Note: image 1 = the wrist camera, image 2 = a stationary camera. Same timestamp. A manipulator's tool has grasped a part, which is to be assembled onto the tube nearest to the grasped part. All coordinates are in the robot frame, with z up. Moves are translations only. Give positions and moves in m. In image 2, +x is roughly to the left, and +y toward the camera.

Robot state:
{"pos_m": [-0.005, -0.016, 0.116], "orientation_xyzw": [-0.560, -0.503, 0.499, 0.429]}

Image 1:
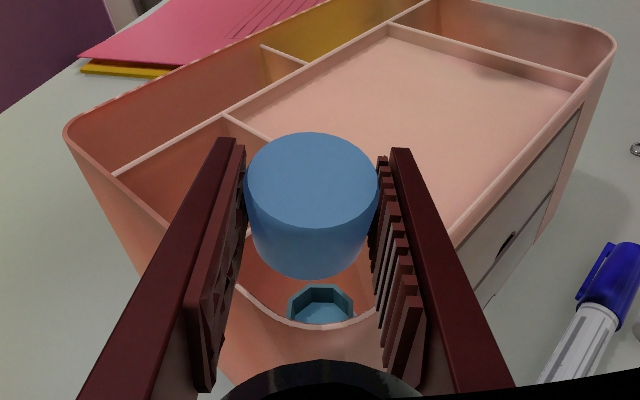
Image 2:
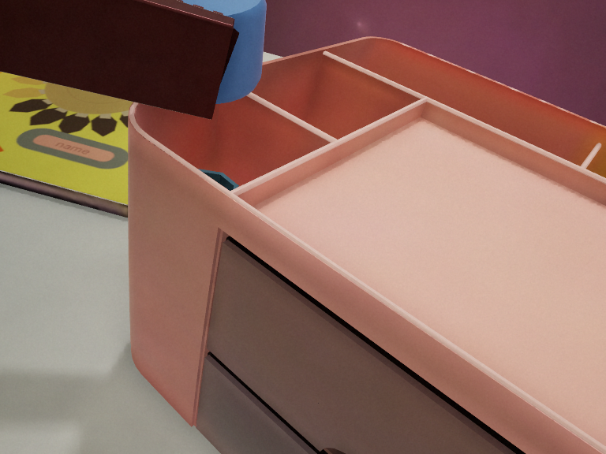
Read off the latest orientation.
[-0.560, -0.503, 0.499, 0.429]
